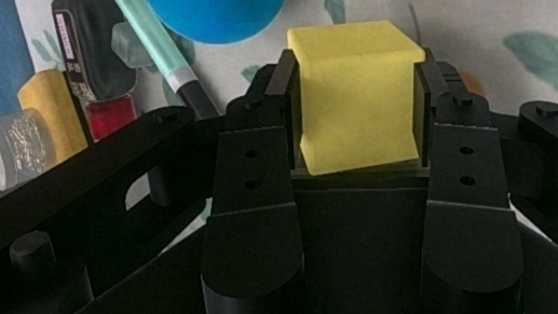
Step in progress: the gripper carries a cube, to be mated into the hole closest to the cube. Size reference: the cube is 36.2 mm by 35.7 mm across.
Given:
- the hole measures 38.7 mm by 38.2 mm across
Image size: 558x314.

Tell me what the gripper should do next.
Tilt the cube's rear end 2° to the far side, pivoting on its leading end. Roll it 12° clockwise, as seen from its rear end. Shift the cube 4.6 mm to the far side. Then guide it straight in.

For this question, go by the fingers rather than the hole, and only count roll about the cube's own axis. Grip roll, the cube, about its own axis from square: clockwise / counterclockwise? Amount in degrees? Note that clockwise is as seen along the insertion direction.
counterclockwise, 15°

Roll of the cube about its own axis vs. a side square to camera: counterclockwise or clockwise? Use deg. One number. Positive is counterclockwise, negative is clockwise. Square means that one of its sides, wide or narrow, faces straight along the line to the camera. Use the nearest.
15

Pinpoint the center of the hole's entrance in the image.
(353, 137)

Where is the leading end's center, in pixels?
(353, 140)

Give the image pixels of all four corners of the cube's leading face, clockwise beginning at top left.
(291, 124), (387, 111), (424, 158), (309, 178)

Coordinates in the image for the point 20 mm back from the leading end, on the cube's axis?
(352, 85)

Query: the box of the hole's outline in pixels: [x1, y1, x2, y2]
[293, 113, 419, 168]

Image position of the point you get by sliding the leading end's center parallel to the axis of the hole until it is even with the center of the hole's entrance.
(353, 143)

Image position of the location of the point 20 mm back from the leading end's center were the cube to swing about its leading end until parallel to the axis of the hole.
(353, 84)
